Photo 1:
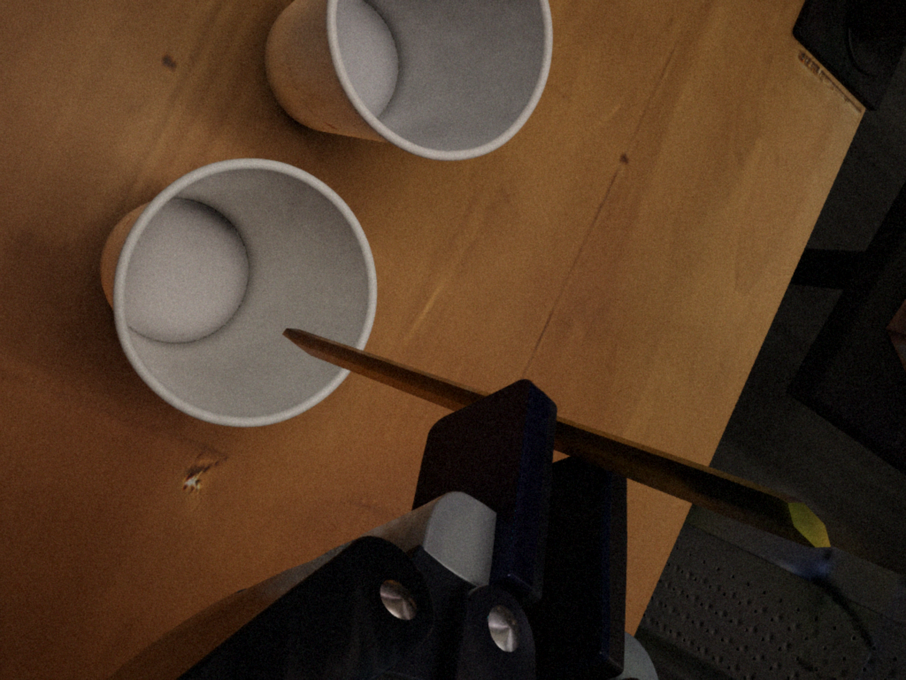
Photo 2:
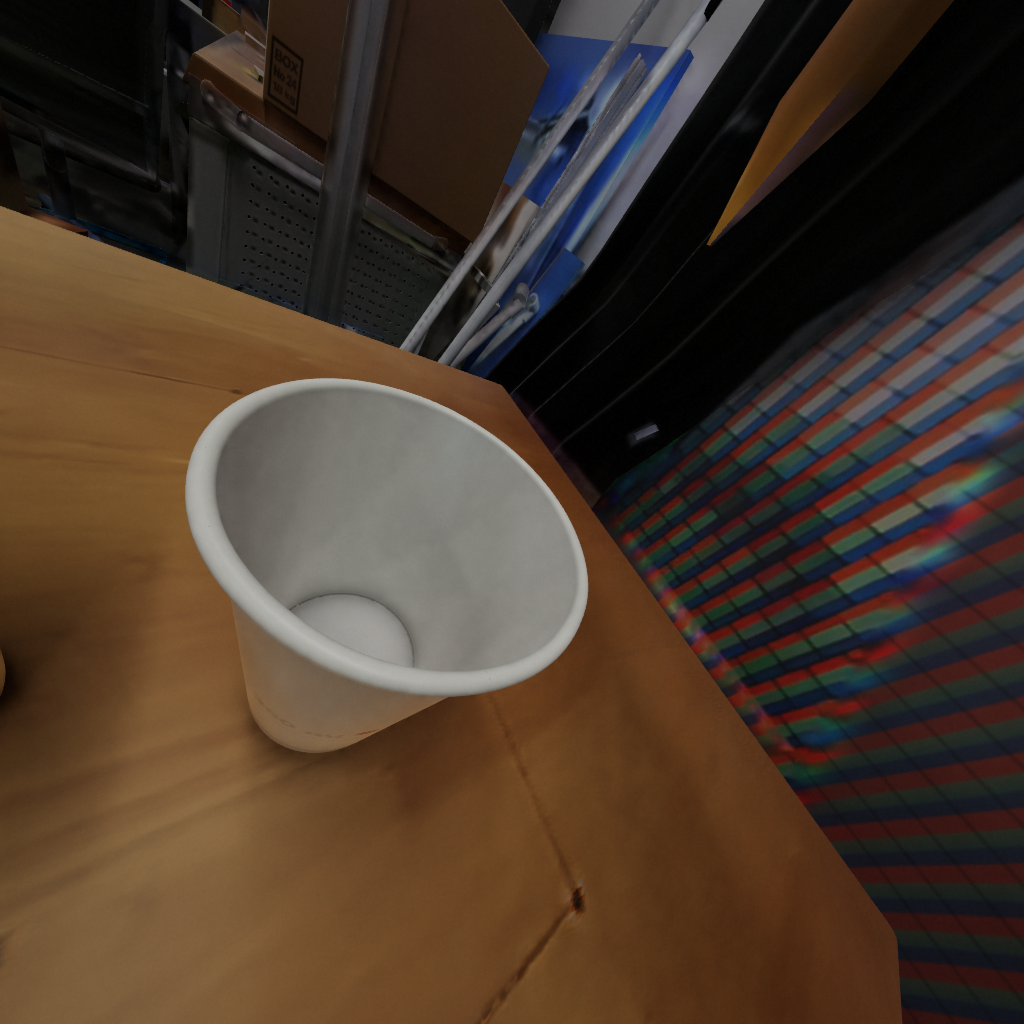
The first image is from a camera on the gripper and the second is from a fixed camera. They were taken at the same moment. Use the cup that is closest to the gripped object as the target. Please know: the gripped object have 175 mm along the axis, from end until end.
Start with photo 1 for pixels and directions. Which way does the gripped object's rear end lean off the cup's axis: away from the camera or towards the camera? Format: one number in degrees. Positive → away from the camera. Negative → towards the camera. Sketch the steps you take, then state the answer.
If it were straight, the gripped object would be seen about 21° from end-on
It's seen about 22° from end-on
Its rear end leans 22 - 21 = 1° away from the camera, so its leading end points towards the camera
Answer: 1
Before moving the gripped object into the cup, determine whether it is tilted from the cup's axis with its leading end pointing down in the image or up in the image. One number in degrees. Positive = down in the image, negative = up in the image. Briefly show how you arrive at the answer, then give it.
Leading end at [283, 334]
50 mm back along its center line: [361, 363]
If it were straight, that would be at [359, 364]
The difference has a component of 2.0 px up in the image
At about 4.45 px/mm, that's 2.0 / 4.45 = 0.4 mm
Its rear end leans asin(0.4 / 50) = 0° that way
Answer: 0
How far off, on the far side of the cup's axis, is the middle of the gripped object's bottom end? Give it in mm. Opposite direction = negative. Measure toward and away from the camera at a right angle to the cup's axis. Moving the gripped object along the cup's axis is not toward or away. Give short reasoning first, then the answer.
Photo 1: leading end at [283, 334], cup at [255, 296]
Photo 2: leading end at [708, 245], cup at [443, 493]
Let g be the gap along the axis, d the offset away from photo 1's camera, and s the offset downward in photo 1
s ≈ 7.9 mm
In photo 1 it looks 10.2 mm out along the axis: 0.33 g + 0.94 d - 0.03 s = 10.2
In photo 2 it looks 49.4 mm out along the axis: 0.79 g + 0.41 d + 0.46 s = 49.4
Solving: g = 63.8 mm, d = -11.3 mm
Answer: -11.3
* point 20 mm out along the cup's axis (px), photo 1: [275, 302]
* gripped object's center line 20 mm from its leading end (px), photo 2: [864, 44]
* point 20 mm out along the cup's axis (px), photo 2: [483, 429]
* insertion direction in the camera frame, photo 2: [-0.53, 0.64, 0.56]
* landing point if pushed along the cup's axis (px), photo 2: [489, 524]
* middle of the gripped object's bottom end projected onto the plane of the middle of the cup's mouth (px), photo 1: [216, 308]
